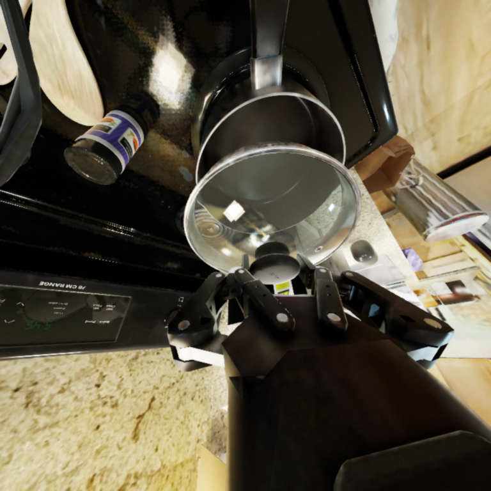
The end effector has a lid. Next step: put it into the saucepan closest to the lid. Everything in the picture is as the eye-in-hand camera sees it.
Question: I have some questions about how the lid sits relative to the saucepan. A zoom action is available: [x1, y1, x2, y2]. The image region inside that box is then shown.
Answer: [140, 20, 430, 310]
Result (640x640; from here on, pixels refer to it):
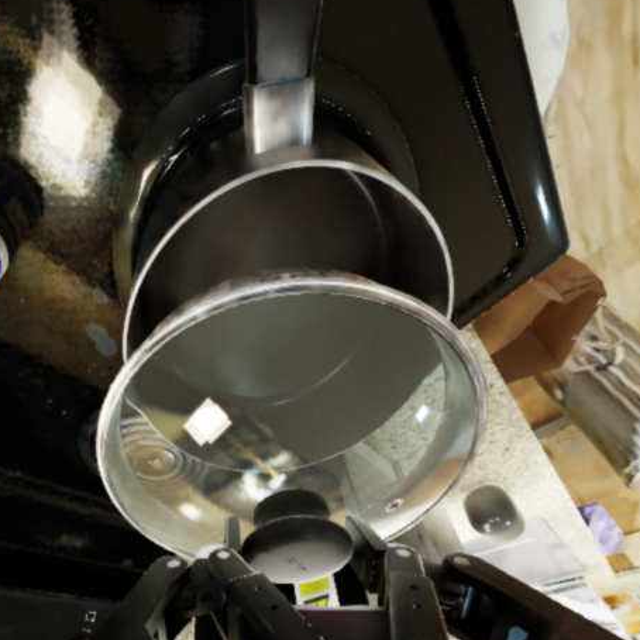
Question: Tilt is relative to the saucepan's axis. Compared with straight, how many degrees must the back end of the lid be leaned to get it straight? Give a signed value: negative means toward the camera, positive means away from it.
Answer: +8.5°
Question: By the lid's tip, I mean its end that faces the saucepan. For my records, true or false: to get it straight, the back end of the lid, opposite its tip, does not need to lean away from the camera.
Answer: False
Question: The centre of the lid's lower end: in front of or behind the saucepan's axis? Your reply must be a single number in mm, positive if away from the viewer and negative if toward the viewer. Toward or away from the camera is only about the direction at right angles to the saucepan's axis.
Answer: 17
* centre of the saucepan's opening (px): (281, 376)
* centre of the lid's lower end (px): (277, 449)
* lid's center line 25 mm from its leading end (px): (281, 476)
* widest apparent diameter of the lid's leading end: 332 px
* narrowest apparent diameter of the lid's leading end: 263 px
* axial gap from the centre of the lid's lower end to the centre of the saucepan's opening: 46 mm
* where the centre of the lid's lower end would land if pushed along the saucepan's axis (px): (268, 401)
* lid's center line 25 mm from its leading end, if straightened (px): (282, 480)
